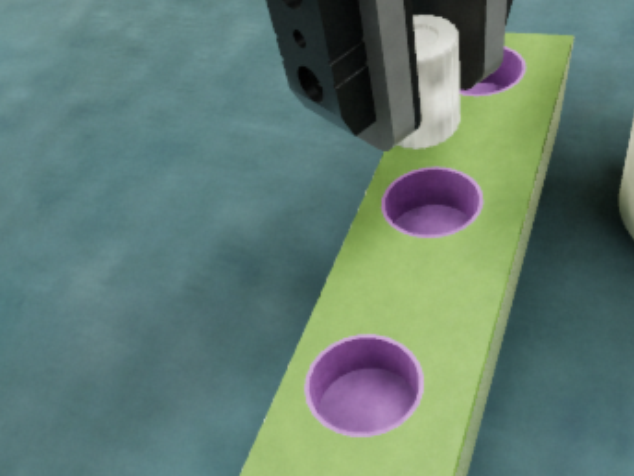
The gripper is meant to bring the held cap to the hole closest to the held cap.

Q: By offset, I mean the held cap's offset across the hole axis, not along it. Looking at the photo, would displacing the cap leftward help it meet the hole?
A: No
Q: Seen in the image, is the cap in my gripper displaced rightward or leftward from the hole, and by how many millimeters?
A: Leftward, 2.0 mm
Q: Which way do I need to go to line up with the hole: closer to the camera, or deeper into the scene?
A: Closer to the camera.
